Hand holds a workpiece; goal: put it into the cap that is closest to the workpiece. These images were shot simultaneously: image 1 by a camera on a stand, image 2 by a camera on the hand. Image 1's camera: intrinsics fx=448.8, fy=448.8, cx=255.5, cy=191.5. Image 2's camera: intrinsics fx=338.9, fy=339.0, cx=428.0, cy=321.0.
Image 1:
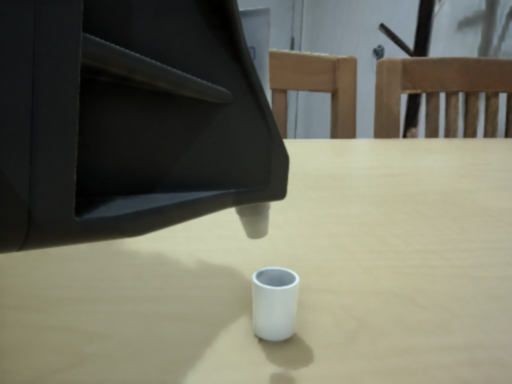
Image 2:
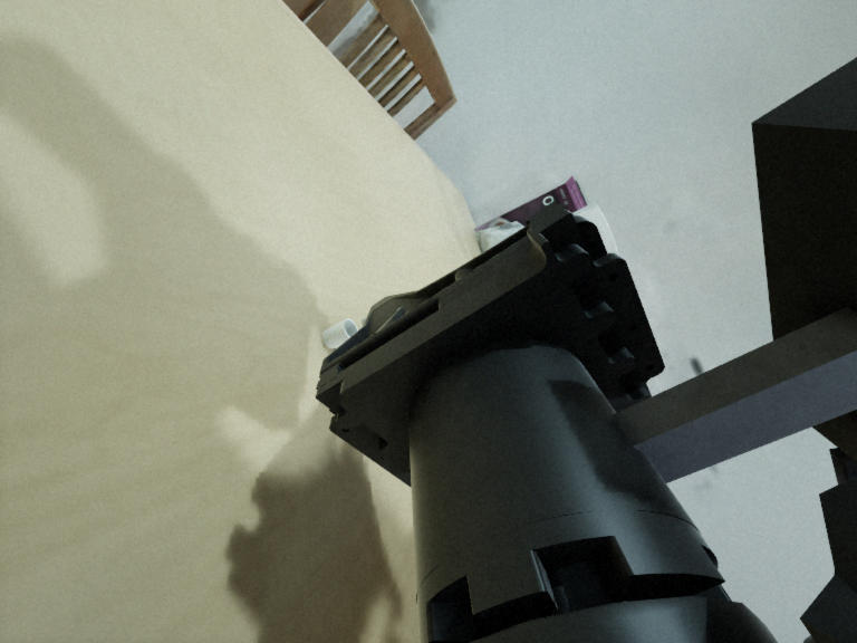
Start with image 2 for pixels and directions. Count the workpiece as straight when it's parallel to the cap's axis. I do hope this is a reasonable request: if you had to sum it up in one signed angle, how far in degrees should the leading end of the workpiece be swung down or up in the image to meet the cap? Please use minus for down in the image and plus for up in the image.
-6°
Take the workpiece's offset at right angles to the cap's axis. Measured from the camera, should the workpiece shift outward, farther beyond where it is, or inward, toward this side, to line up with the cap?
Outward
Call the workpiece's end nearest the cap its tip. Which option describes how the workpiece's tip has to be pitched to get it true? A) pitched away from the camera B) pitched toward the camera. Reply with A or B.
B
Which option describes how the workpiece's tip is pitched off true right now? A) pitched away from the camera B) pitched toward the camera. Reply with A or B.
A
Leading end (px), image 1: [257, 234]
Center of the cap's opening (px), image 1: [275, 277]
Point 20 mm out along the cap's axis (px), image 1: [278, 218]
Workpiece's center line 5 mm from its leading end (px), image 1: [255, 220]
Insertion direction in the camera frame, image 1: [-0.03, 0.96, 0.28]
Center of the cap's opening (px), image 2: [351, 329]
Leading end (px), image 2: [365, 323]
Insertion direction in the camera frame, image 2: [-0.86, 0.36, 0.35]
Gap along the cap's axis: 15 mm
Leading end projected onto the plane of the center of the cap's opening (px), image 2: [345, 331]
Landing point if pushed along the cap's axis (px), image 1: [255, 280]
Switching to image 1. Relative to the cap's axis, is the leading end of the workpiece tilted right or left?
Right
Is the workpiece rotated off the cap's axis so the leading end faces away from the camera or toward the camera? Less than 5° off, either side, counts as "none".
Away
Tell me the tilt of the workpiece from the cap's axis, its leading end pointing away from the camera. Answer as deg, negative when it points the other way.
11
